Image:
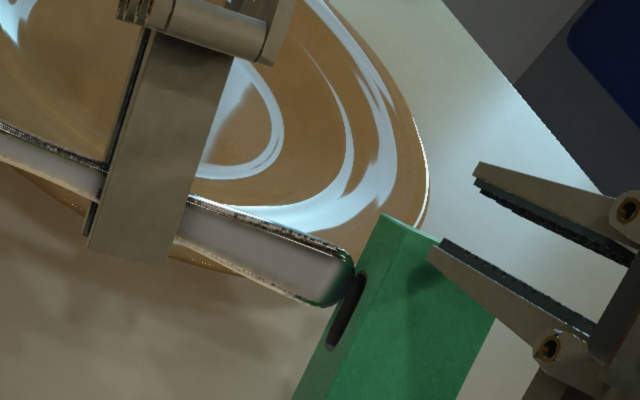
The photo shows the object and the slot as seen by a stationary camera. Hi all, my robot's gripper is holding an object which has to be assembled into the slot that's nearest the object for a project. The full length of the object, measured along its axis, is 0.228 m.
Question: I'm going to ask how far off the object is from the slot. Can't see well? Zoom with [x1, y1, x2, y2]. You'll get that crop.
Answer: [170, 130, 430, 390]
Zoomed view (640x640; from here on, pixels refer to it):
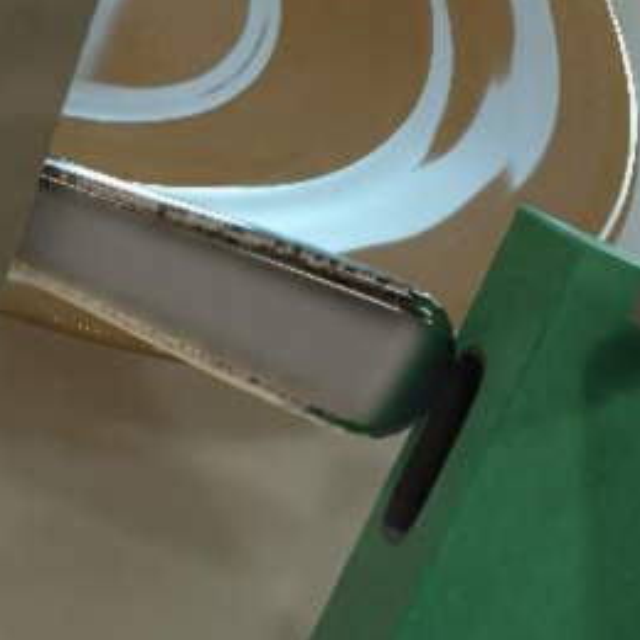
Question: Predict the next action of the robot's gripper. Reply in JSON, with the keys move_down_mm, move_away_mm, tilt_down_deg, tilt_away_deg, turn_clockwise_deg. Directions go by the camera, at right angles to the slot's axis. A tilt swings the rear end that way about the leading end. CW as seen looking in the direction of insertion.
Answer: {"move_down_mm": 6.6, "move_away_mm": -3.1, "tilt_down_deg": 0, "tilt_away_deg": 0, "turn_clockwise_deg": 0}
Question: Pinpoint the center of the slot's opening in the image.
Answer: (434, 445)
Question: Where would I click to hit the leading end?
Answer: (439, 385)
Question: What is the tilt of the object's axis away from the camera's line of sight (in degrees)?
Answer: 67
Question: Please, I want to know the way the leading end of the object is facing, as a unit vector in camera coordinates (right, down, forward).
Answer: [0.86, 0.39, 0.33]
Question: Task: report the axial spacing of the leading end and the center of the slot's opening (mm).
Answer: 0.9
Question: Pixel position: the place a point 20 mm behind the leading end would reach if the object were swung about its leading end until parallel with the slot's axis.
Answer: (289, 321)
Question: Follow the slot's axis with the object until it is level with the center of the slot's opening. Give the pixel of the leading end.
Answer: (446, 388)
